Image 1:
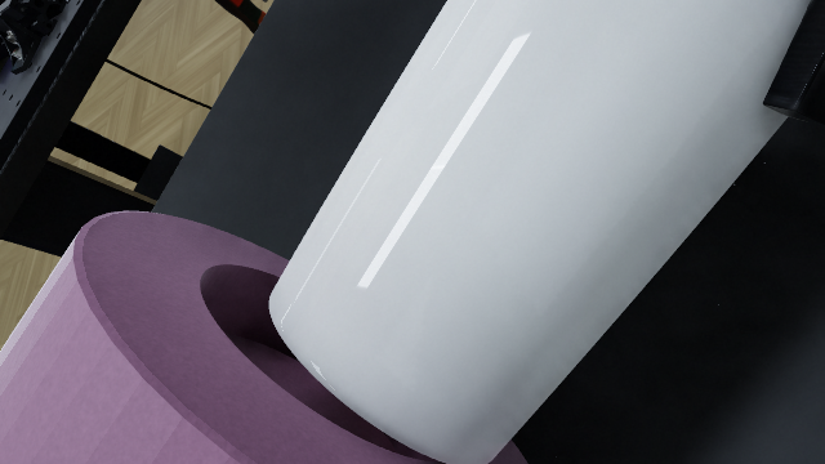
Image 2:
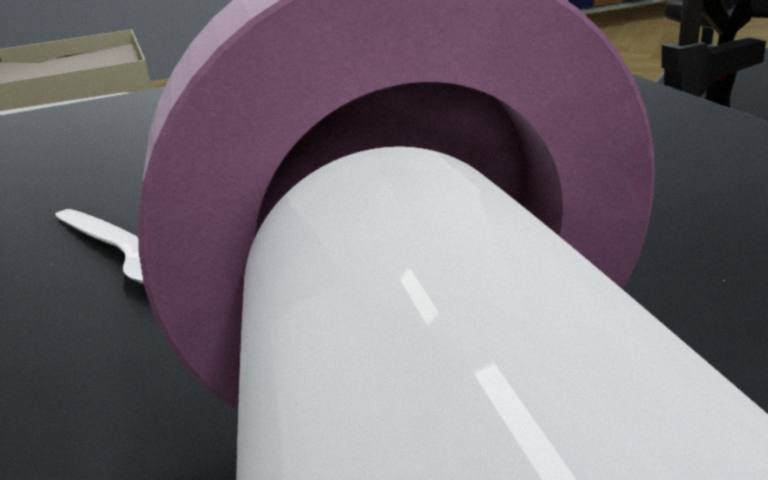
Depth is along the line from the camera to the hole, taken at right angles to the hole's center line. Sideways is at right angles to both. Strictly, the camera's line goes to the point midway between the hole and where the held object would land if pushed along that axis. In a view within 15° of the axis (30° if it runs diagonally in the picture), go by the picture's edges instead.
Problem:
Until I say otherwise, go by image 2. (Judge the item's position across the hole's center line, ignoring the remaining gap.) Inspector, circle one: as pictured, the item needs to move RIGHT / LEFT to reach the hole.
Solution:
Right
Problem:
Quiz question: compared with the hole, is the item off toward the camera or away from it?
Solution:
Away from it
